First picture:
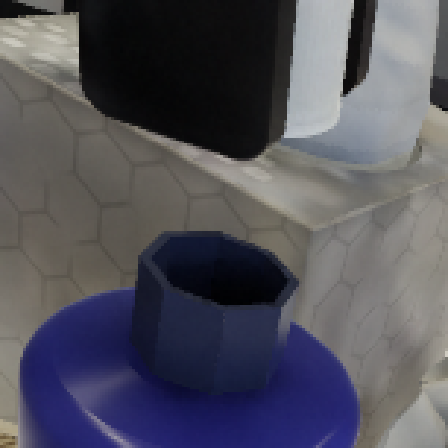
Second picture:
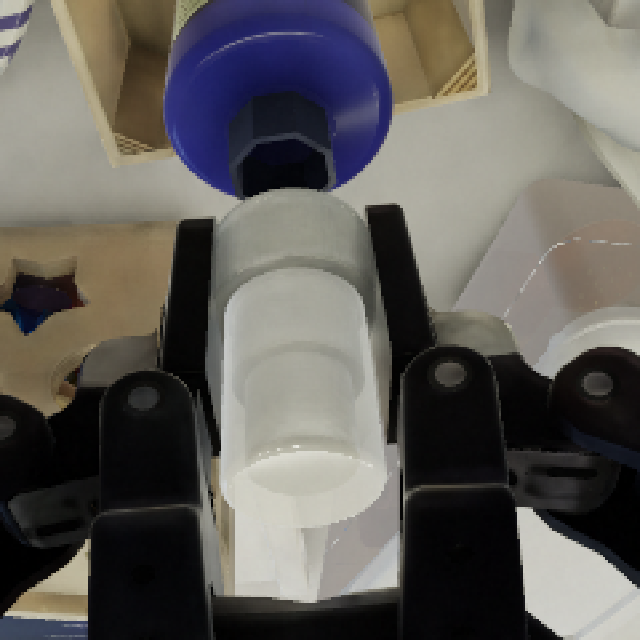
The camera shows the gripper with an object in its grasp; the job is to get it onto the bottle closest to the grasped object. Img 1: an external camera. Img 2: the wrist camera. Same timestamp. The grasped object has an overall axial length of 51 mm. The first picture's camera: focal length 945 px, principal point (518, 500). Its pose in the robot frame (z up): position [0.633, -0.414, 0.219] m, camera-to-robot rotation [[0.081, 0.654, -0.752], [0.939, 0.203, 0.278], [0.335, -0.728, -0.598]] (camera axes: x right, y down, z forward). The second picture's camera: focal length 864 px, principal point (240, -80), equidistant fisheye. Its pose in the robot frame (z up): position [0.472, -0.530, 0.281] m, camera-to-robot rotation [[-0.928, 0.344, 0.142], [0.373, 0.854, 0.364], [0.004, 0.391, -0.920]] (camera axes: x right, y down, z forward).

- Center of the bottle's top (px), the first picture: (222, 268)
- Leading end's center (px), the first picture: (229, 92)
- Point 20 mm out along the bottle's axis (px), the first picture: (244, 135)
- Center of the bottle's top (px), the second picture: (283, 175)
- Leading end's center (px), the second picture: (291, 249)
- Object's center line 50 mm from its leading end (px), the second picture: (303, 484)
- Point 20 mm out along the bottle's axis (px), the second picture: (288, 244)
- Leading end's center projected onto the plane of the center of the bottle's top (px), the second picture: (284, 163)
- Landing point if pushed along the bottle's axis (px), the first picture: (204, 259)
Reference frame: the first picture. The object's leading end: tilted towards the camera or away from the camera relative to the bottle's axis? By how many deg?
Towards, 1°
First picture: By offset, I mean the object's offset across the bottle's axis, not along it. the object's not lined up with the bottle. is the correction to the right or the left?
to the right
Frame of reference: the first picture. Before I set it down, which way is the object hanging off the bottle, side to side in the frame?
Left
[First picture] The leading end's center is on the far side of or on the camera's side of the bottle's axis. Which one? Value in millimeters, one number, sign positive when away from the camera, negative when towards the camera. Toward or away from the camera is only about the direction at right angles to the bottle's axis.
1.5
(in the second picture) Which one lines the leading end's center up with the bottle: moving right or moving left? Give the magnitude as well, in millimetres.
Left, 0.4 mm
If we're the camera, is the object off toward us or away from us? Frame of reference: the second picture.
toward us
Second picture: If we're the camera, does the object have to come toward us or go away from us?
away from us
